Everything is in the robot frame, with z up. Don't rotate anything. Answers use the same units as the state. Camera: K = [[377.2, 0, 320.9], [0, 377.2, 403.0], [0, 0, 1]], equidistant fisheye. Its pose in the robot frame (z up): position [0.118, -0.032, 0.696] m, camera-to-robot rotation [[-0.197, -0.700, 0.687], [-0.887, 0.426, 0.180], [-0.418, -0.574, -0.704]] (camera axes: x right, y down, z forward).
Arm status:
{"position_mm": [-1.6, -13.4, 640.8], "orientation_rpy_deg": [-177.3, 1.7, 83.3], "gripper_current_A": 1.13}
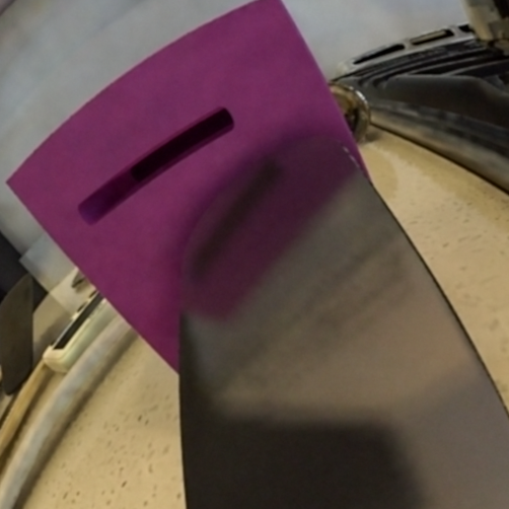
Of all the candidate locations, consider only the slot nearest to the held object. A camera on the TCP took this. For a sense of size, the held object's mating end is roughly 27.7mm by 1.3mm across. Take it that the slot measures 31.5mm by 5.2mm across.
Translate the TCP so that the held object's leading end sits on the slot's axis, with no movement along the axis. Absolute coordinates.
[-1.6, 0.5, 650.2]
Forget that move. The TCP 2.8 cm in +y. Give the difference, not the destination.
[0.0, 28.0, 0.0]
